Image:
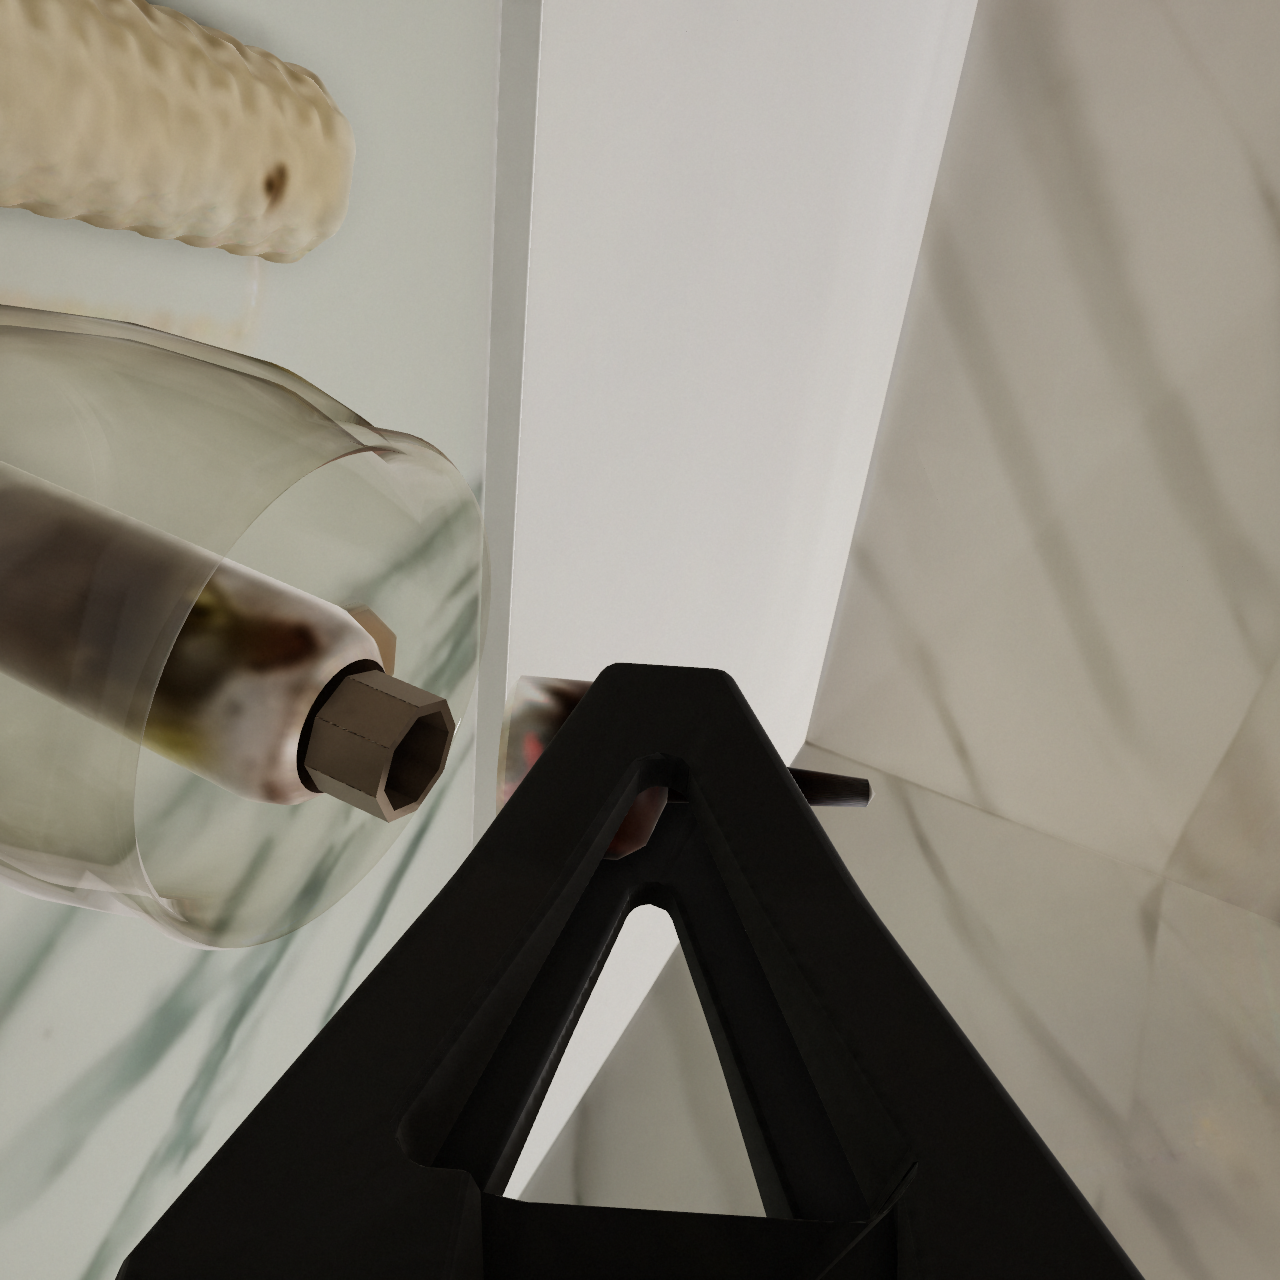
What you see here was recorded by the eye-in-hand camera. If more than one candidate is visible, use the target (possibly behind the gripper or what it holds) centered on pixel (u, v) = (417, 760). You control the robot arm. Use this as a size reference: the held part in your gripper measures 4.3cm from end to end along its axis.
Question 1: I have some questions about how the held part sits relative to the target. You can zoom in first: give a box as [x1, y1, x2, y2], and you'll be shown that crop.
[190, 370, 910, 1090]
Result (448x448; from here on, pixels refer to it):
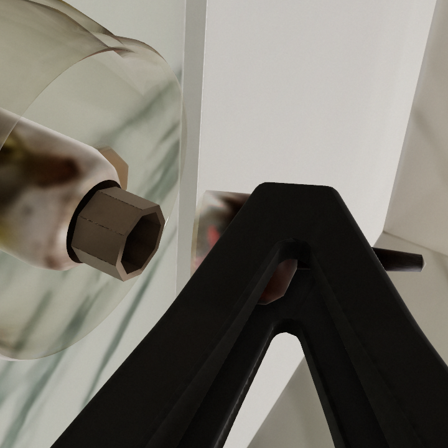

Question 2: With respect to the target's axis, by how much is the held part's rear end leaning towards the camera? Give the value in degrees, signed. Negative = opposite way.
-15

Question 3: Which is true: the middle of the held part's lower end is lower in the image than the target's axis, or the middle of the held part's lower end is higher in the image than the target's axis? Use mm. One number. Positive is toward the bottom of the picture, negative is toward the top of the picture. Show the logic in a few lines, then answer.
Leading end at (196, 243), target at (141, 243)
Gap along the axis ≈ 10.1 mm
Pushed straight on, it lands at (151, 223)
Its miss has a component of 21.4 px toward the top of the picture
Scale that way ≈ 5.29 px/mm
Offset = 21.4 / 5.29 = 4.0 mm
So: -4.0

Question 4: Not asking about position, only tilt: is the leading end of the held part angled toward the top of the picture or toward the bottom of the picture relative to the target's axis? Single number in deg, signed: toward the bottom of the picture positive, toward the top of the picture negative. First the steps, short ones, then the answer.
Leading end at (196, 243)
30 mm back along its center line: (355, 257)
If it were straight, that would be at (342, 306)
The difference has a component of 52.6 px toward the top of the picture
At about 5.55 px/mm, that's 52.6 / 5.55 = 9.5 mm
Its rear end leans asin(9.5 / 30) = 18° that way, so its leading end points toward the bottom of the picture
So: 18

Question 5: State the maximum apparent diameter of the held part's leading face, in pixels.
109

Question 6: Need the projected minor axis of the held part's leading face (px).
12

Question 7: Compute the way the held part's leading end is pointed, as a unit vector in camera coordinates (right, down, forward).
[-1.00, -0.09, 0.01]

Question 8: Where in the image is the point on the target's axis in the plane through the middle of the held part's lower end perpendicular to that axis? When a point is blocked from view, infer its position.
(186, 263)
